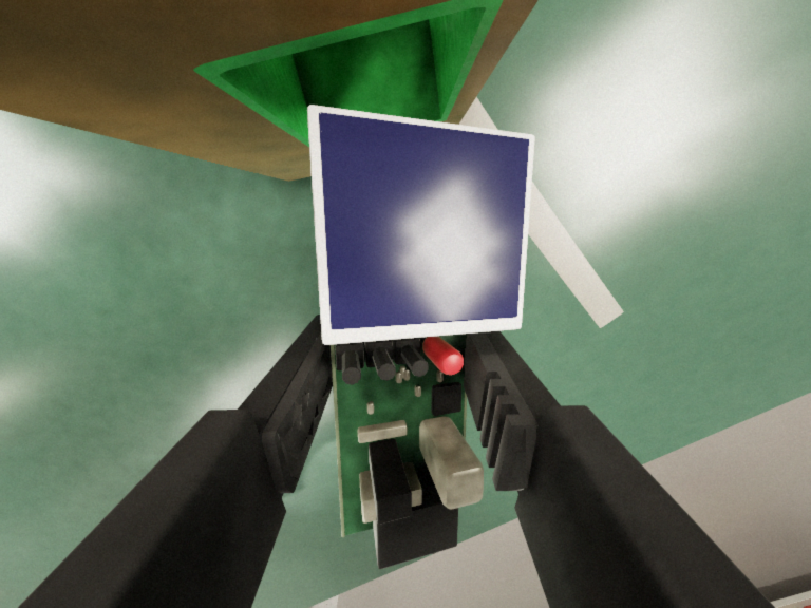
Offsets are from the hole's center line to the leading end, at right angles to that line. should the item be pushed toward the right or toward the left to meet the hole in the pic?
toward the left

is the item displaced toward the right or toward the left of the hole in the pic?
toward the right

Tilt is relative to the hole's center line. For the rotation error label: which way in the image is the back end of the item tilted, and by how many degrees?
Left, 11°

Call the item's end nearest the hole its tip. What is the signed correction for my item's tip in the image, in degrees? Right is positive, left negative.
-11°

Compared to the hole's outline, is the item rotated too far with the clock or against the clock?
with

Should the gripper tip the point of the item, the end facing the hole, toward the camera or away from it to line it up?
Toward the camera

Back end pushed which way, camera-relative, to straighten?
Away from the camera.

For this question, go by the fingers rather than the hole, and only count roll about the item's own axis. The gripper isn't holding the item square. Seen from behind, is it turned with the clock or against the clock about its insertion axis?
It's turned with the clock.

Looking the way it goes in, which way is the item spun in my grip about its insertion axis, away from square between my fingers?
Clockwise

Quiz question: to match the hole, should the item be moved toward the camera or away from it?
Away from it

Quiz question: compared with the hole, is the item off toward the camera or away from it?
Toward it
